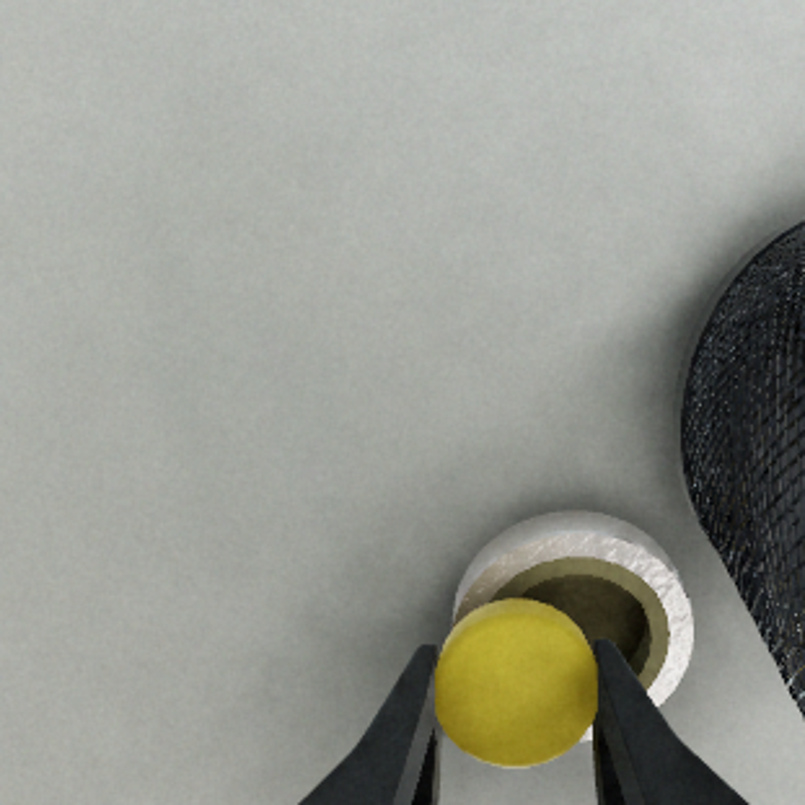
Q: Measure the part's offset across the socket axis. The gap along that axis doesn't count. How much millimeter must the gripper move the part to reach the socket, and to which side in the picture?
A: 11 mm to the right
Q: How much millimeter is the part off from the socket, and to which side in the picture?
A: 11 mm to the left
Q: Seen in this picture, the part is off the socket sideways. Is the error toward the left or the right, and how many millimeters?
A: Toward the left, 11 mm
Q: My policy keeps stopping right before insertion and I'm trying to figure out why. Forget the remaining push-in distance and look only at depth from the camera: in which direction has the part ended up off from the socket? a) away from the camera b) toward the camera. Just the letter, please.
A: a
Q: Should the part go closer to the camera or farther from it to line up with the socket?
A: Closer
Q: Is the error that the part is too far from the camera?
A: Yes
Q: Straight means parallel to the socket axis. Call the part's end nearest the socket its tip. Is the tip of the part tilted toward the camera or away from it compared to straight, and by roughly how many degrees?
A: Away from the camera, 15°
